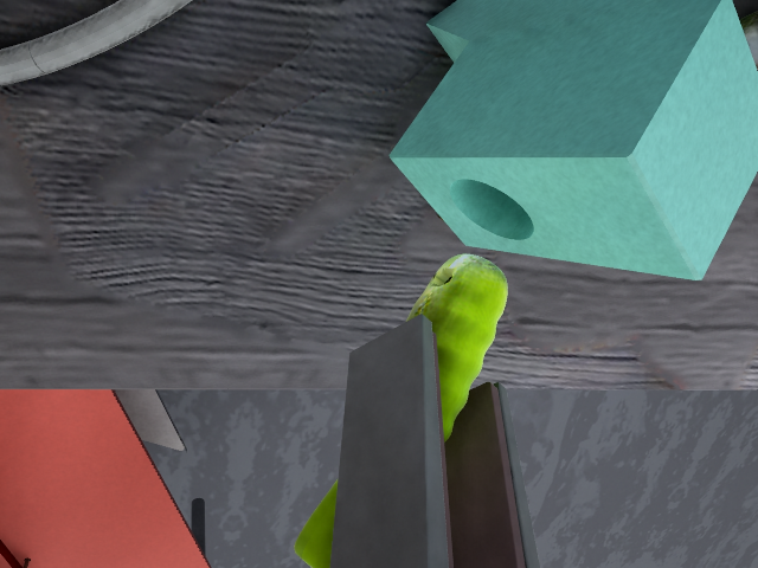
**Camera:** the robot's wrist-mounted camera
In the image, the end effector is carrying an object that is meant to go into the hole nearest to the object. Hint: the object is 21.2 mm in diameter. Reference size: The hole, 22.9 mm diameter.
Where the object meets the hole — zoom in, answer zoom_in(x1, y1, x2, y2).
zoom_in(420, 80, 720, 380)
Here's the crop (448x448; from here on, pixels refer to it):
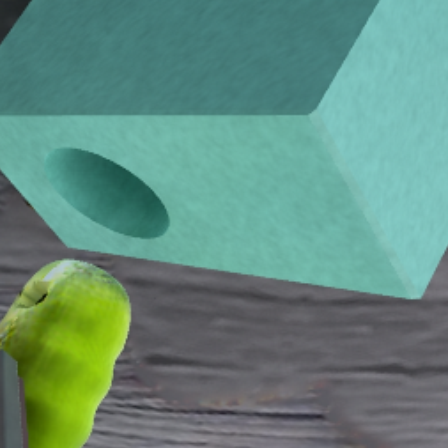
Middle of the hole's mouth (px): (105, 194)
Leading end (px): (93, 274)
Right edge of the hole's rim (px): (166, 231)
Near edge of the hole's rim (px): (121, 166)
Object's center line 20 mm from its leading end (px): (39, 382)
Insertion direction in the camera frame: [0.54, -0.81, 0.25]
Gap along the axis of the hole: 11.6 mm
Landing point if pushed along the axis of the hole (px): (129, 218)
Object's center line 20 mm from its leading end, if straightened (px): (30, 376)
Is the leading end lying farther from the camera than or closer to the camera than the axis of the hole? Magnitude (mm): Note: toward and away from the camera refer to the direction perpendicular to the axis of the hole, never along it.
Farther, 2.9 mm
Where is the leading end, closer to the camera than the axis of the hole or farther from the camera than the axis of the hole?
Farther
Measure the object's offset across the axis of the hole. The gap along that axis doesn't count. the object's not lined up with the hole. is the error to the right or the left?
to the right
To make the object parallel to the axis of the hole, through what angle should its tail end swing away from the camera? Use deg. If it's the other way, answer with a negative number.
-0.7
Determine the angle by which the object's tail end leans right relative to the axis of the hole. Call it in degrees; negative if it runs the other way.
4.9
